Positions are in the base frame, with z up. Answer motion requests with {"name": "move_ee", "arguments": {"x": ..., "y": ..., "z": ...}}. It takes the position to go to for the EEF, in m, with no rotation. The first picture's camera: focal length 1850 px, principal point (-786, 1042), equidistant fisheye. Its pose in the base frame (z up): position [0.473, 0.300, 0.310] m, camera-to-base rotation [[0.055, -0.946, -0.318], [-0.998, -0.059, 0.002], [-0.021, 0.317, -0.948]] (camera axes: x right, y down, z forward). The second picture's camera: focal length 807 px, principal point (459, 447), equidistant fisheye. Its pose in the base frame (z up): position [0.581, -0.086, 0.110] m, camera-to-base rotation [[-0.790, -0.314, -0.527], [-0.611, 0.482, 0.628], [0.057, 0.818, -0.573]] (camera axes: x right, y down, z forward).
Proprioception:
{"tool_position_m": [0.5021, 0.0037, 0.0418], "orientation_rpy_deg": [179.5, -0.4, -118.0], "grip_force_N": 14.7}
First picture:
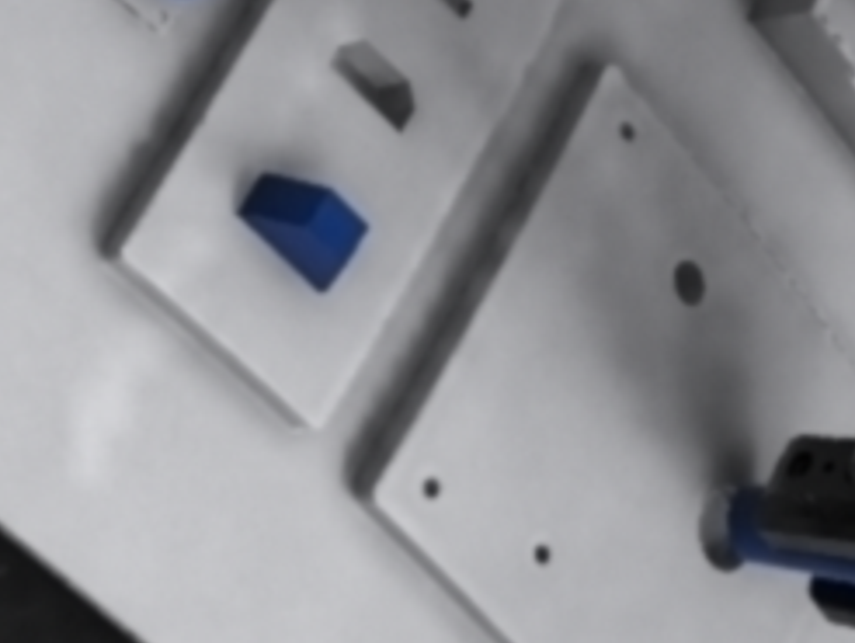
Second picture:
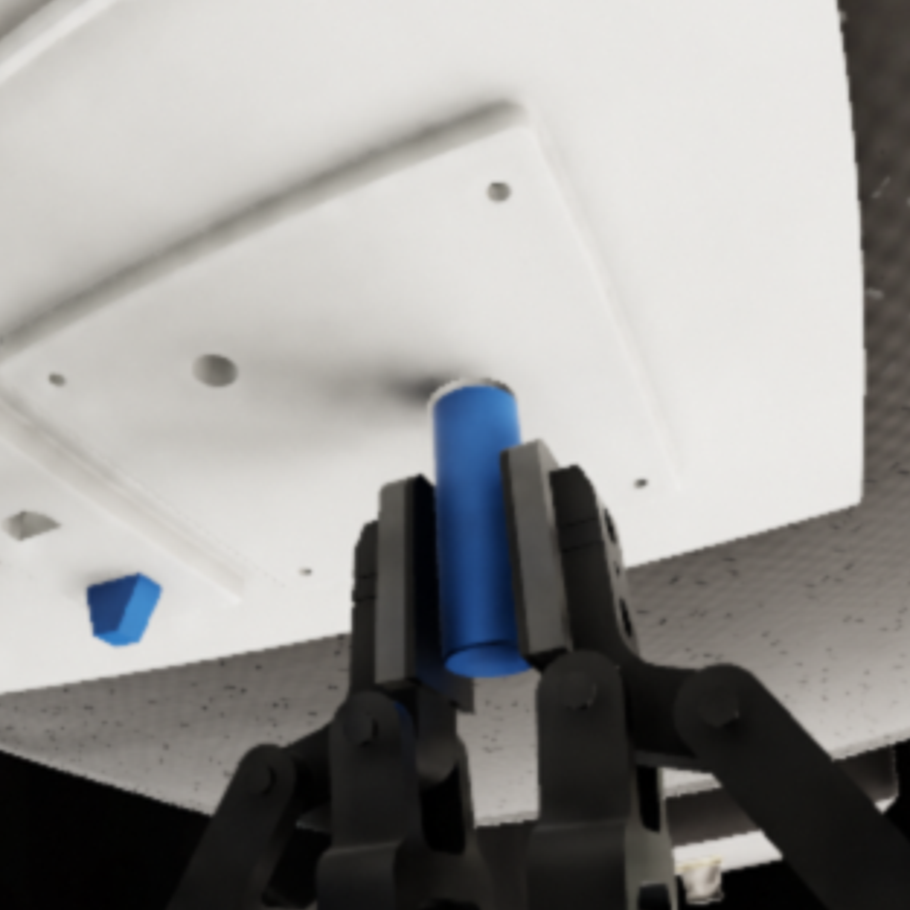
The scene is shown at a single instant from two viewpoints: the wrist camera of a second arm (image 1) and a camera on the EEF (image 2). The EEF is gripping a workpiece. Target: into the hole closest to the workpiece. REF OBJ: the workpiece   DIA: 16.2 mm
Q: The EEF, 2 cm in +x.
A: {"name": "move_ee", "arguments": {"x": 0.5221, "y": 0.0037, "z": 0.0418}}
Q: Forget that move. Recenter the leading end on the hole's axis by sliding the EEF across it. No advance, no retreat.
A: {"name": "move_ee", "arguments": {"x": 0.4999, "y": 0.0070, "z": 0.0418}}
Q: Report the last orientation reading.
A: [179.5, -0.4, -118.0]
